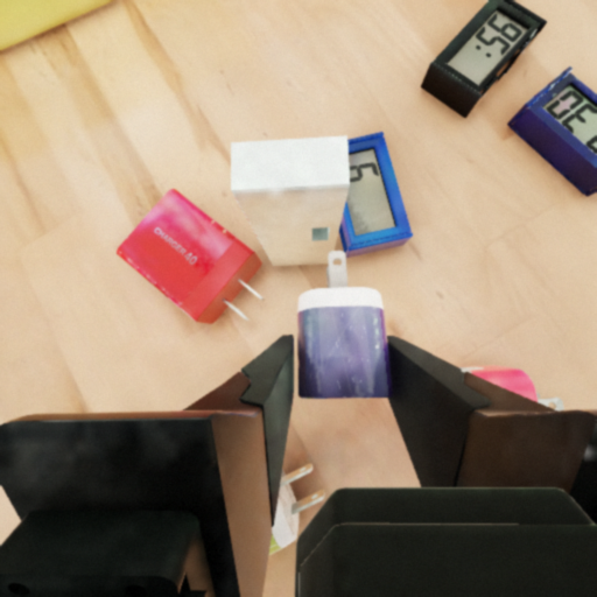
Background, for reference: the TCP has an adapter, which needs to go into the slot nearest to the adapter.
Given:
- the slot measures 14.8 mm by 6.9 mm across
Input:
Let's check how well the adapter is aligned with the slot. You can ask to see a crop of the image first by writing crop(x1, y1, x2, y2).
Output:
crop(210, 190, 420, 400)
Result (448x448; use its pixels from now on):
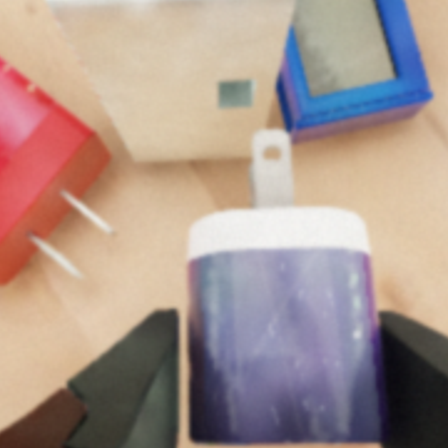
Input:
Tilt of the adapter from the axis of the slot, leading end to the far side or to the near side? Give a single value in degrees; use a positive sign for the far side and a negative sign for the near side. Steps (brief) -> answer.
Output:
If it were straight, the adapter would be seen about 75° from end-on
It's seen about 65° from end-on
Its back end leans 75 - 65 = 10° to the near side, so its leading end points to the far side
Answer: 10
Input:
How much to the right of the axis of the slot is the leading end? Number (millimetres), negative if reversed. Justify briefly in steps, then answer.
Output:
Leading end at (267, 146), slot at (236, 95)
Gap along the axis ≈ 10.9 mm
Pushed straight in, it lands at (264, 89)
Its miss has a component of 28.9 px right
Scale that way ≈ 5.39 px/mm
Offset = 28.9 / 5.39 = 5.4 mm
Answer: 5.4
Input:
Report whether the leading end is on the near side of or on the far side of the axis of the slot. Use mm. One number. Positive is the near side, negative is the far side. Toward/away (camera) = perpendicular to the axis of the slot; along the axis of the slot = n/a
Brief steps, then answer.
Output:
Leading end at (267, 146), slot at (236, 95)
Gap along the axis ≈ 10.9 mm
Pushed straight in, it lands at (264, 89)
Its miss has a component of 3.8 px to the near side
Scale that way ≈ 1.9 px/mm
Offset = 3.8 / 1.9 = 2.0 mm
Answer: 2.0
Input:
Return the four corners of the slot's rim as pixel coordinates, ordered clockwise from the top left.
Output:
(217, 81), (256, 79), (252, 107), (218, 108)
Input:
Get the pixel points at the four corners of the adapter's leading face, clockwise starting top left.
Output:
(252, 129), (288, 128), (280, 161), (248, 162)
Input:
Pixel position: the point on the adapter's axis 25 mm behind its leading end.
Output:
(275, 280)
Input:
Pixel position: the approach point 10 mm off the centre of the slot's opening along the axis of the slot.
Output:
(238, 146)
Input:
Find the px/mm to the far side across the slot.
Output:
1.9
